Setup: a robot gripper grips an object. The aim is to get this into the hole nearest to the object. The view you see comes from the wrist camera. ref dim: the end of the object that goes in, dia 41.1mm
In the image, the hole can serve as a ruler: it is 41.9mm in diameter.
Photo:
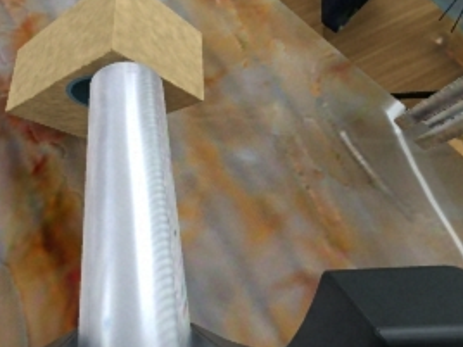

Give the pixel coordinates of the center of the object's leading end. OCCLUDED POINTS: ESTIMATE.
[126, 86]
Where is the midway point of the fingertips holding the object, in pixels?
[132, 335]
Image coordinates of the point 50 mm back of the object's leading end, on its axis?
[129, 163]
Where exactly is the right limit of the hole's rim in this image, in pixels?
[136, 96]
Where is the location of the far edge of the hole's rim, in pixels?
[103, 108]
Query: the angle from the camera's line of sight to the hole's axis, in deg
63 deg
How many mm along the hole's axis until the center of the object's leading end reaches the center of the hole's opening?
6 mm
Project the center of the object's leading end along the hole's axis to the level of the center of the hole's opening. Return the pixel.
[127, 76]
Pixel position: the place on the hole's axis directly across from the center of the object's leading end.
[103, 103]
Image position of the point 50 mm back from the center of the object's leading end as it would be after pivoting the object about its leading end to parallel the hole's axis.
[121, 171]
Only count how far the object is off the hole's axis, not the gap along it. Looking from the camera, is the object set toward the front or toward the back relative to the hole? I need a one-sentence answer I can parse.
It is set toward the front.
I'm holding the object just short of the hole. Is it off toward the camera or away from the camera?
It's off toward the camera.
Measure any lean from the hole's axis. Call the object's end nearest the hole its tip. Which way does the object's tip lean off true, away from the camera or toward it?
Away
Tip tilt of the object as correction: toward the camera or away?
As correction, the tip should be tilted 12° toward the camera.
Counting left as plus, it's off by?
-13 mm
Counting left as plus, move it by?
13 mm
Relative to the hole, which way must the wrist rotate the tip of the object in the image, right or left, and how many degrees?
Right, 4 degrees
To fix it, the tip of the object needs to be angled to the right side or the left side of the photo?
It needs to be angled to the right side.
